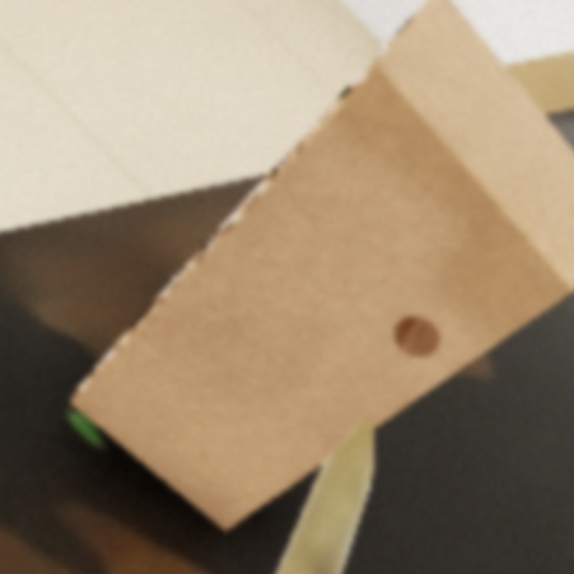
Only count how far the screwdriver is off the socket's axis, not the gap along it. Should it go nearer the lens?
No

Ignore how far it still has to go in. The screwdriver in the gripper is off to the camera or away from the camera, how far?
To the camera, 6.1 mm.

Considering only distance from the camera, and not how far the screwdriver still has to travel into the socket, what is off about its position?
It is too close to the camera

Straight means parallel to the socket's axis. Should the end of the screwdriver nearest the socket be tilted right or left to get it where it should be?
right

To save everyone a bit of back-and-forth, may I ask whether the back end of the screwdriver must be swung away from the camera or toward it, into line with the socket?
Away
